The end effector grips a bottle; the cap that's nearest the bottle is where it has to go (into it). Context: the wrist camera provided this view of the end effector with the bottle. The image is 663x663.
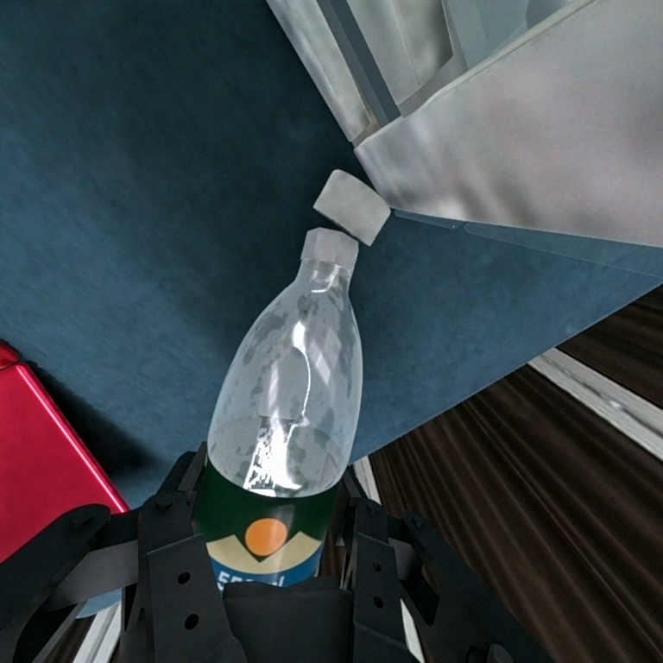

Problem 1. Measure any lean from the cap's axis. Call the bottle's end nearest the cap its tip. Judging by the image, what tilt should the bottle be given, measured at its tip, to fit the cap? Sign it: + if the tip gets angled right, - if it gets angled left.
16°

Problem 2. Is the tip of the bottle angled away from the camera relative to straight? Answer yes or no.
yes
